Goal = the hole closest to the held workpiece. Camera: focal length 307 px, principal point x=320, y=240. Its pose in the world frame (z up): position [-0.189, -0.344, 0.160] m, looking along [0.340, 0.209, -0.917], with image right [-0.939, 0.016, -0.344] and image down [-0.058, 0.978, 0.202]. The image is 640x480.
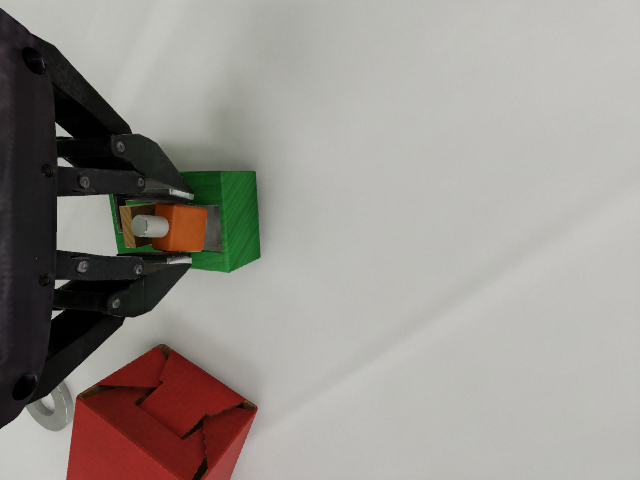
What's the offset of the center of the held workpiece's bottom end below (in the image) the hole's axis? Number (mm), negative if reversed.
-1.3
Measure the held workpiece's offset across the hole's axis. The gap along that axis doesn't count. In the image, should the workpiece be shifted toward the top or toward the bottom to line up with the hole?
Toward the bottom
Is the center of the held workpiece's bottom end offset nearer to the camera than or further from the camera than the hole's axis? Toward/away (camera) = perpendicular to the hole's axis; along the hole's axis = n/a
further
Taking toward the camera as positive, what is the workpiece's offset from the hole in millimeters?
-3.6 mm
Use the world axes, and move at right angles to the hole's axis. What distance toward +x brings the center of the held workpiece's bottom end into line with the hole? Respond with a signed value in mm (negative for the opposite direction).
-3.8
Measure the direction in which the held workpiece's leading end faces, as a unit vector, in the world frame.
[-0.02, 0.20, -0.98]
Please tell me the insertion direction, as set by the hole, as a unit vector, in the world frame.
[0.00, 0.00, -1.00]
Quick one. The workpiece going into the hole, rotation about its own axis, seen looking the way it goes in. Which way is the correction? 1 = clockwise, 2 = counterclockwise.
2
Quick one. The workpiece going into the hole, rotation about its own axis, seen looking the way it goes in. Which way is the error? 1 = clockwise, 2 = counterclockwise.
1
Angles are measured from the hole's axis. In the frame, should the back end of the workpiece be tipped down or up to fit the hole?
down
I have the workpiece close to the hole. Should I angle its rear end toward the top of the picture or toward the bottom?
Bottom
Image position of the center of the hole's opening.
x=208, y=228
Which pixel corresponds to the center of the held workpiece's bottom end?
x=197, y=228
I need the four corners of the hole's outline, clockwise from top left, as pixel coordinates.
x=193, y=204, x=218, y=205, x=222, y=252, x=198, y=250
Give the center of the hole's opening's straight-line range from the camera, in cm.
18.3 cm
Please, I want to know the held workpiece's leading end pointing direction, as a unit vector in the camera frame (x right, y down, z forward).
[0.36, 0.00, 0.93]
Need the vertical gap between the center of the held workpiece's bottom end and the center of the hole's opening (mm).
3.8 mm
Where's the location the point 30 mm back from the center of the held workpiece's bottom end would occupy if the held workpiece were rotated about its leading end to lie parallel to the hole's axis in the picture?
x=151, y=239
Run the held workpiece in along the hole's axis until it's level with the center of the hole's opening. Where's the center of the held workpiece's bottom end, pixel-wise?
x=202, y=227
